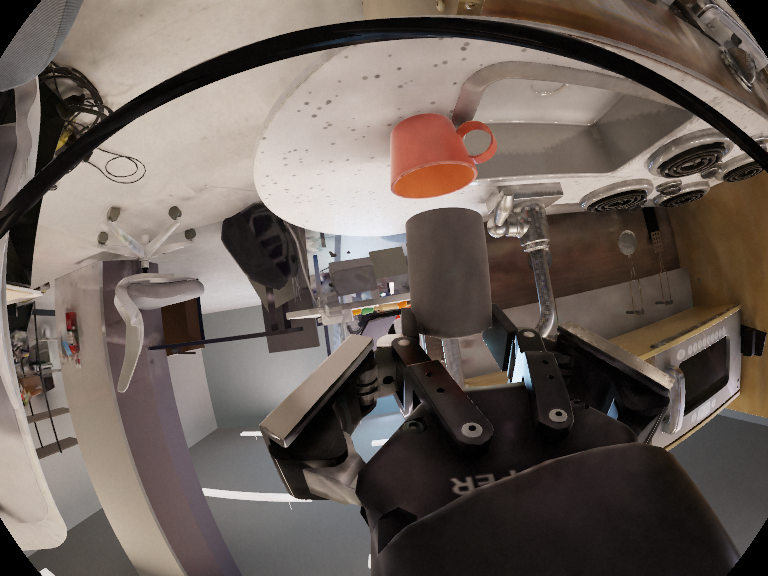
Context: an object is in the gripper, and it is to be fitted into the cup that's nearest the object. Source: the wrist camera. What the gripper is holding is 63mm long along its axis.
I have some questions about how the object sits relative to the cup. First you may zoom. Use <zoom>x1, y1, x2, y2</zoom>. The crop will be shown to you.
<zoom>220, 30, 550, 360</zoom>
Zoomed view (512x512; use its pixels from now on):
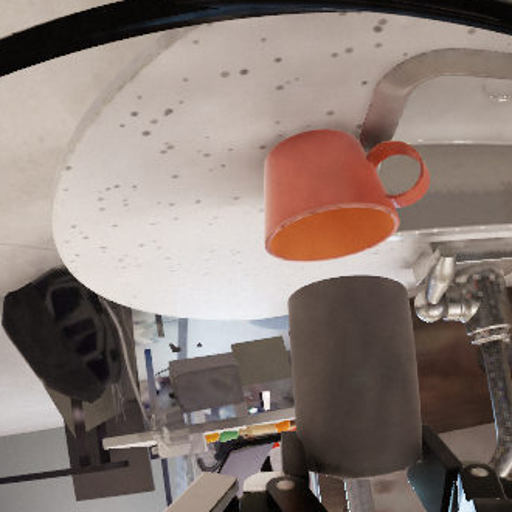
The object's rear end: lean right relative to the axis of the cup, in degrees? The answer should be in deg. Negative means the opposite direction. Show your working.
Leading end at [347, 297]
50 mm back along its center line: [360, 438]
If it were straight, that would be at [373, 437]
The difference has a component of 13.6 px left
At about 2.92 px/mm, that's 13.6 / 2.92 = 4.7 mm
Its rear end leans asin(4.7 / 50) = 5° that way, so its leading end points right
=> -5
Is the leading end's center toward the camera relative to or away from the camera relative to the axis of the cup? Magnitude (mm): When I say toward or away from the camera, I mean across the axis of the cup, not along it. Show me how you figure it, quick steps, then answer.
Leading end at [347, 297], cup at [333, 237]
Gap along the axis ≈ 33.7 mm
Pushed straight in, it lands at [328, 213]
Its miss has a component of 24.2 px toward the camera
Scale that way ≈ 0.99 px/mm
Offset = 24.2 / 0.99 = 24.4 mm
=> Toward, 24.4 mm
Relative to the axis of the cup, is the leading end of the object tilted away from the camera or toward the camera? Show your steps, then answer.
If it were straight, the object would be seen about 75° from end-on
It's seen about 71° from end-on
Its rear end leans 75 - 71 = 4° toward the camera, so its leading end points away from the camera
=> Away
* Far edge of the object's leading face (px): [350, 315]
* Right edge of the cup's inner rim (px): [395, 225]
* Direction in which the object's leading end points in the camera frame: [-0.05, -0.99, 0.14]
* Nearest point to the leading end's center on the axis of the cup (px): [349, 312]
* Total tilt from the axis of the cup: 7 degrees
